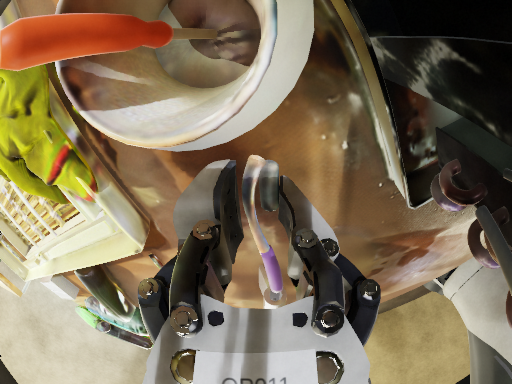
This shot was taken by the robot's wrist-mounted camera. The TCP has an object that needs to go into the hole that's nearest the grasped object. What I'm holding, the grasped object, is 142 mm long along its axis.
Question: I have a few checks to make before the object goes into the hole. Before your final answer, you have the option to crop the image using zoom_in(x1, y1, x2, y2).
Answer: zoom_in(220, 230, 320, 330)
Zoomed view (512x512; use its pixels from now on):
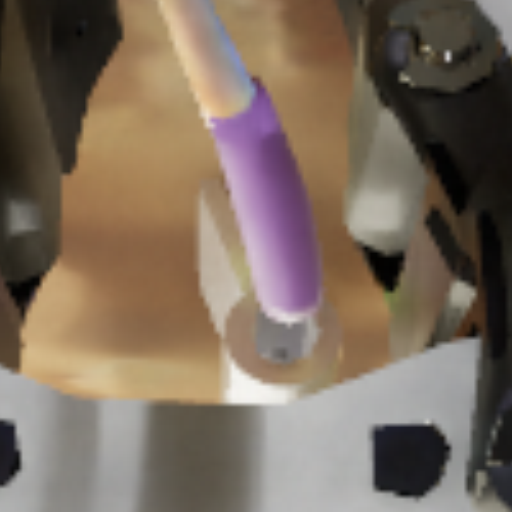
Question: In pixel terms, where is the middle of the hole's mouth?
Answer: [283, 332]
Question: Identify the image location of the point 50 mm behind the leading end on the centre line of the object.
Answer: [262, 148]
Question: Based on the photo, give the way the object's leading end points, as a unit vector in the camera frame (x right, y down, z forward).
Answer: [0.16, 0.77, 0.61]
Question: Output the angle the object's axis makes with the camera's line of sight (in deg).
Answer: 28°
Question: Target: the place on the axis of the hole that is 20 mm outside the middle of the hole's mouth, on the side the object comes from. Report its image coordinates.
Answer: [289, 286]
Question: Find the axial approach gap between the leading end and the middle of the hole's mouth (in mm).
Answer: 21.5 mm
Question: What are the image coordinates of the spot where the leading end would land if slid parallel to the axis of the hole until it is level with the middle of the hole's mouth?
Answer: [284, 344]
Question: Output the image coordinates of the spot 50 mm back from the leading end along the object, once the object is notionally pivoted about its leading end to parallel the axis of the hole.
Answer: [308, 139]
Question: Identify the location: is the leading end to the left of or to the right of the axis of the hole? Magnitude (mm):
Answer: Right, 0.5 mm
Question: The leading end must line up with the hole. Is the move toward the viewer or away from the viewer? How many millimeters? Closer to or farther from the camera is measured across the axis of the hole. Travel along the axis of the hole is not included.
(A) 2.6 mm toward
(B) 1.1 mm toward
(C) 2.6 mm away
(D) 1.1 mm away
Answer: C
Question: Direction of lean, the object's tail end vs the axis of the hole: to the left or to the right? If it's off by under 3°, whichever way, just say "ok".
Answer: Left
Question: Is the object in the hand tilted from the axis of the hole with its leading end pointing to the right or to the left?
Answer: Right
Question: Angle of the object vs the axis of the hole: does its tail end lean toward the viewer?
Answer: Yes
